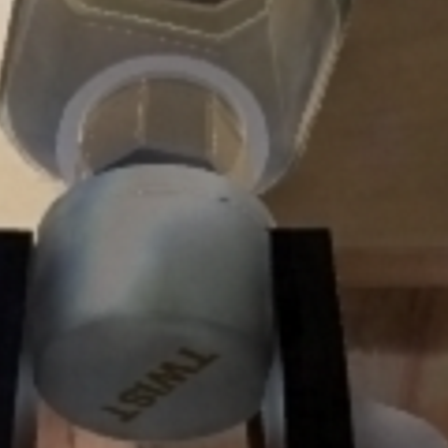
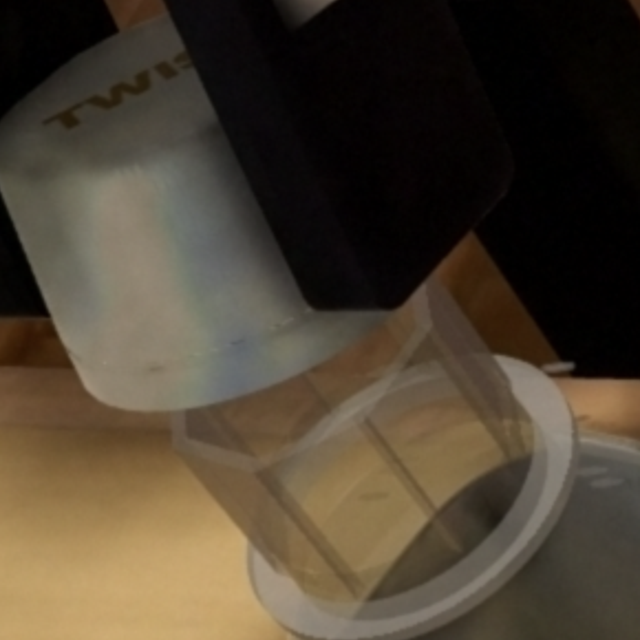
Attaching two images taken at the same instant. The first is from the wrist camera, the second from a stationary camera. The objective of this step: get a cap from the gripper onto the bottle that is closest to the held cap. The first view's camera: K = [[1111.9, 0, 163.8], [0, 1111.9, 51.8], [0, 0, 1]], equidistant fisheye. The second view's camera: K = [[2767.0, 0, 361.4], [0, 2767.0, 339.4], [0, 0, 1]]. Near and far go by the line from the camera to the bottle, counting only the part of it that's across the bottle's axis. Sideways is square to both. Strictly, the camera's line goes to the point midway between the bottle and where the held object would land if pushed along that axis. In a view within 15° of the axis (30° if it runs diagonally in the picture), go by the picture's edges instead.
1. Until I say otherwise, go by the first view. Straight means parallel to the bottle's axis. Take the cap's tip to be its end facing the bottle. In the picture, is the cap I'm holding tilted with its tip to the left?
Yes
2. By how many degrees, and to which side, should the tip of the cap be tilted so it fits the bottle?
1.5° to the right
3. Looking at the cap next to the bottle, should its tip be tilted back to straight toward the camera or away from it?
Its tip should be tilted back away from the camera.
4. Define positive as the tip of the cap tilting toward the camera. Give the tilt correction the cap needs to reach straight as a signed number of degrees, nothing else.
-15.6
